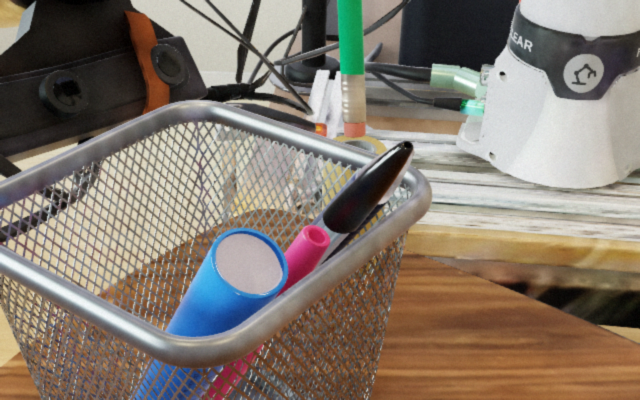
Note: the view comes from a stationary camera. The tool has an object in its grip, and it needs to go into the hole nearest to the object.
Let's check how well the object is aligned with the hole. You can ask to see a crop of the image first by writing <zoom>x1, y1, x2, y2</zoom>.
<zoom>320, 50, 450, 180</zoom>
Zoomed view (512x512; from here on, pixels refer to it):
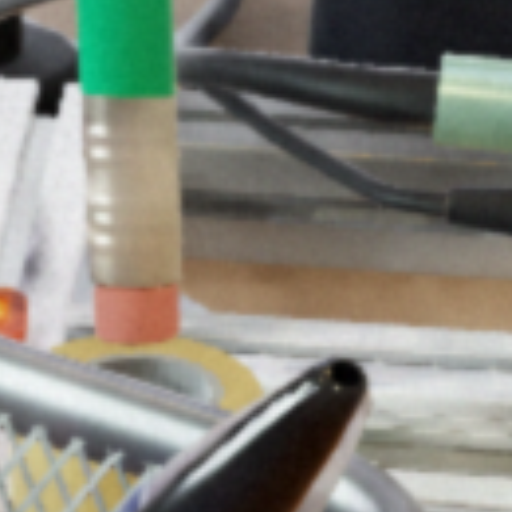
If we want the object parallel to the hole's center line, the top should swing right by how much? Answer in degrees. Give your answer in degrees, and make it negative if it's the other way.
3
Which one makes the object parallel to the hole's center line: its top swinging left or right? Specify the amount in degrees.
Right, 3 degrees
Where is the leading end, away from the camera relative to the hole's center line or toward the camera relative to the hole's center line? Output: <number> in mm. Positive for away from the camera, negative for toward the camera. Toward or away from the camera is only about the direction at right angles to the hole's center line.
0
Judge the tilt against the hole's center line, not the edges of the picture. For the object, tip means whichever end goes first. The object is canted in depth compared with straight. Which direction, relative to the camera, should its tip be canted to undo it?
Away from the camera
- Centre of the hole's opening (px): x=136, y=392
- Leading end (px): x=137, y=340
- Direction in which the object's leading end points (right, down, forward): [0.04, 0.95, 0.32]
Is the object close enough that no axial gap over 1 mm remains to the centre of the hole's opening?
No
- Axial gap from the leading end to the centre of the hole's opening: 6 mm
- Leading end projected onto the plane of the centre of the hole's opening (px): x=136, y=393
